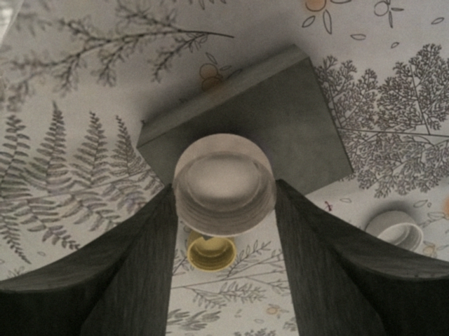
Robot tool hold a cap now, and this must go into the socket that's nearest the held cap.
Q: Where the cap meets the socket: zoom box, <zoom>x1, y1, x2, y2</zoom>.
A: <zoom>110, 70, 300, 260</zoom>
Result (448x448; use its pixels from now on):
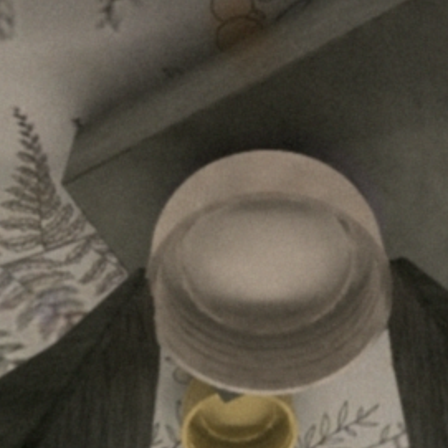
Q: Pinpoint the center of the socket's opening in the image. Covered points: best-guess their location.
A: (271,235)
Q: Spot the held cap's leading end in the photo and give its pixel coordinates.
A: (266,247)
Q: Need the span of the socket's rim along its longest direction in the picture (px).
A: 199 px
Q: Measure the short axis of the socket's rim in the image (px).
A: 170 px
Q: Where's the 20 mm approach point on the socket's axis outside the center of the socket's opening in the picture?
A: (280,290)
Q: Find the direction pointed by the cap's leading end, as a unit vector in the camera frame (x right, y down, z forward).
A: [-0.02, -0.52, 0.86]
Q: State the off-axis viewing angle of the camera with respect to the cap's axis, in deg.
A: 32°
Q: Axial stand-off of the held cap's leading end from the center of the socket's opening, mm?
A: 21 mm
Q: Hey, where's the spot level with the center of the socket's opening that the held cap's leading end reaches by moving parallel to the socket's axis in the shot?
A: (258,193)
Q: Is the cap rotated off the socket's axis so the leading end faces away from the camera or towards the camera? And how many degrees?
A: towards, 1°
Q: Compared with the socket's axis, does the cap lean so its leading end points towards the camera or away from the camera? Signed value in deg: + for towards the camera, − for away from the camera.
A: 1
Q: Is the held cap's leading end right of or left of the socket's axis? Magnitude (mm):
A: left, 1 mm
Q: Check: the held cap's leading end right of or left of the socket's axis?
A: left
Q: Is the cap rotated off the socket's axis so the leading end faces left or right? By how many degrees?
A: right, 3°
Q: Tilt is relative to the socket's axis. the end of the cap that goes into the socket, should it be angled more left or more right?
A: left
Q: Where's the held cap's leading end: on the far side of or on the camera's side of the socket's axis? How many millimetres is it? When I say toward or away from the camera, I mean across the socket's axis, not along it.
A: camera's side, 10 mm
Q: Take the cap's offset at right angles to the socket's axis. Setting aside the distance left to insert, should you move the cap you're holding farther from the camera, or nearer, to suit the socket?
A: Farther
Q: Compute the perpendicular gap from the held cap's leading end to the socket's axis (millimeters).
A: 10 mm
